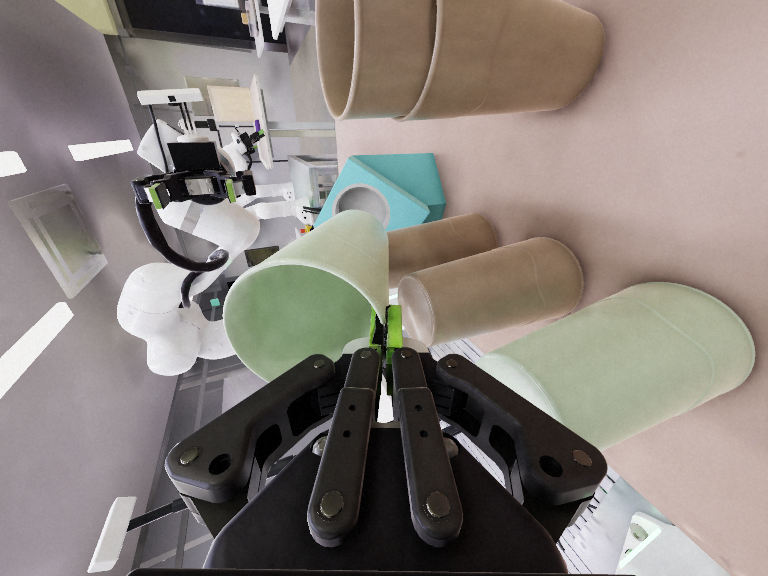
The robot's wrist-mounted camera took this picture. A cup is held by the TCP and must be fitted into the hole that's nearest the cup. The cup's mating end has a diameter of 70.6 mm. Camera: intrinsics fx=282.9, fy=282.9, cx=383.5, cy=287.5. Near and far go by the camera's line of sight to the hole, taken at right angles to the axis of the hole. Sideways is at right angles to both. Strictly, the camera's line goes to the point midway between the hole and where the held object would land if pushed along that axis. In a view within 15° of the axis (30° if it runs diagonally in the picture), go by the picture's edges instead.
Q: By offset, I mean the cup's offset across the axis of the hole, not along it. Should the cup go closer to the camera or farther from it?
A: Farther

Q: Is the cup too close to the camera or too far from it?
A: Too close

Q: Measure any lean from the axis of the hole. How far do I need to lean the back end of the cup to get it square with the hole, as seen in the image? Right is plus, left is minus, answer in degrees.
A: 4°

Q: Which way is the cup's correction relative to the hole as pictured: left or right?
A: Left

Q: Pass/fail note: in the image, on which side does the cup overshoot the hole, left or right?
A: Right
